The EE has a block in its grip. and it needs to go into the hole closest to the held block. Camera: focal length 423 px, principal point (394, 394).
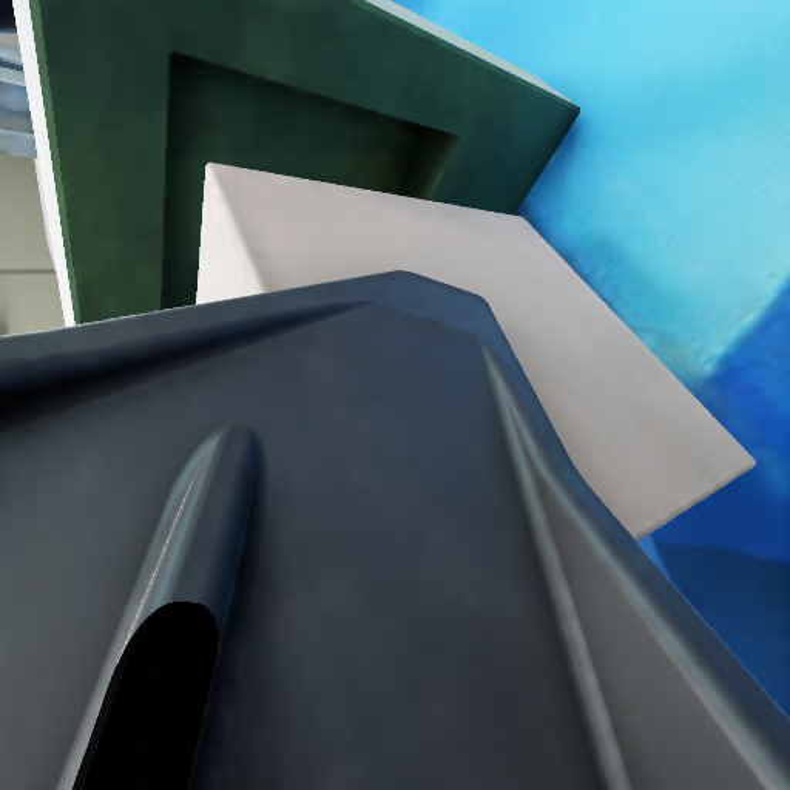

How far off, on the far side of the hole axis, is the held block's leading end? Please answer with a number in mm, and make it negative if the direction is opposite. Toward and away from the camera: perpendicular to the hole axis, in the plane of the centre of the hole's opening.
+1.4

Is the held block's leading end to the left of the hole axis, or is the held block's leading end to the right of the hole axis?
left

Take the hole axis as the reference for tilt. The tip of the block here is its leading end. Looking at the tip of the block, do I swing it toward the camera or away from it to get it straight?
Toward

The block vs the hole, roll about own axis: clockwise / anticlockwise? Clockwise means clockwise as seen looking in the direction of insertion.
anticlockwise

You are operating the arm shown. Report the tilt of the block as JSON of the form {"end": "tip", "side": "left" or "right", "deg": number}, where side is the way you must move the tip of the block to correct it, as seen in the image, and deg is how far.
{"end": "tip", "side": "left", "deg": 5.2}

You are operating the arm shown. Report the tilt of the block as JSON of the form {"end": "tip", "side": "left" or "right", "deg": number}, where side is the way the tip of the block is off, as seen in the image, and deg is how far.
{"end": "tip", "side": "right", "deg": 5.2}

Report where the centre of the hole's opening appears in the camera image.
(309, 243)

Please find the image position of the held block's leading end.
(348, 324)

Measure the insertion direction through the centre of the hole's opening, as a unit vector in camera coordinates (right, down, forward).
[-0.52, -0.75, 0.40]

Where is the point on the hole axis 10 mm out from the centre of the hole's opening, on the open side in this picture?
(329, 271)

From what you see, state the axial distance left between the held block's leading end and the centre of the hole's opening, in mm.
23.1

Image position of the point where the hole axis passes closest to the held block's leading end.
(358, 312)

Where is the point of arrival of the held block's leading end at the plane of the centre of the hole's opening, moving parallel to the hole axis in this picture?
(300, 255)
